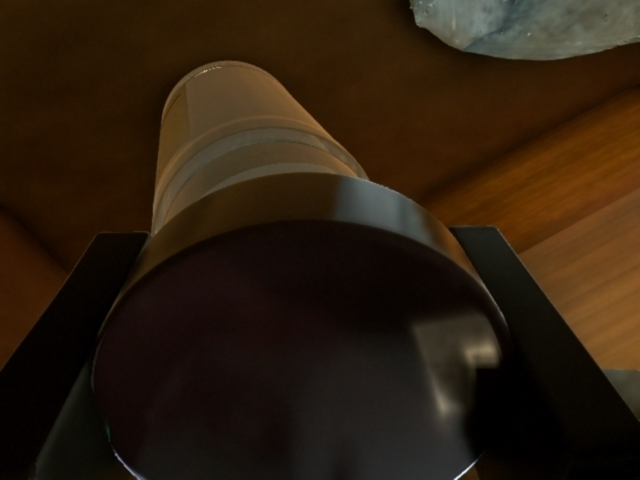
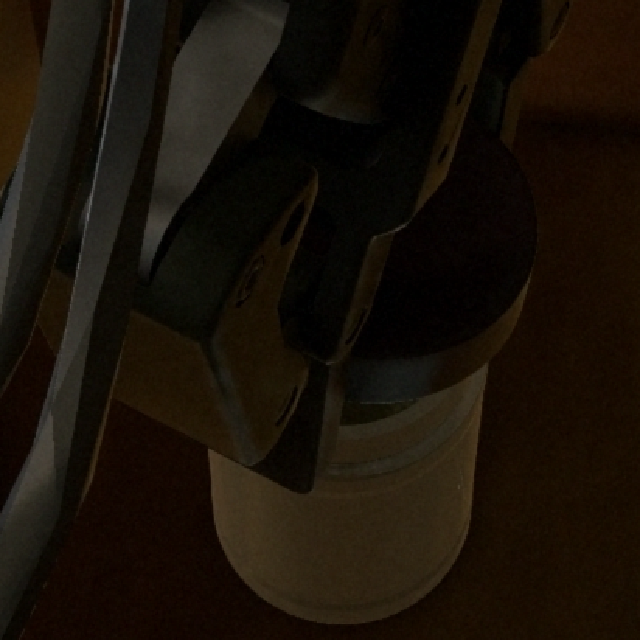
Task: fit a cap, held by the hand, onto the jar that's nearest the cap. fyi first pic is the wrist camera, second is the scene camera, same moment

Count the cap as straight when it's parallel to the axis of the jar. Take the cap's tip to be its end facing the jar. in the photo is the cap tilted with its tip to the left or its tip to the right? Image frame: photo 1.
right
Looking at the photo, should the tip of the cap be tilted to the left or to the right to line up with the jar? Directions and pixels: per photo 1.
To the left.
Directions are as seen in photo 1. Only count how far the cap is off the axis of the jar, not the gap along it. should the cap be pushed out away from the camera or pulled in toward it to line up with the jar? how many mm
pushed out away from the camera, 2.9 mm
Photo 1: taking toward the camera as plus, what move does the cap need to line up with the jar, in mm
-2.9 mm
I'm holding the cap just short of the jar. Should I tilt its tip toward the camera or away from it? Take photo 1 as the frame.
Toward the camera.
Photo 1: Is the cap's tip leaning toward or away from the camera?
It's leaning away from the camera.
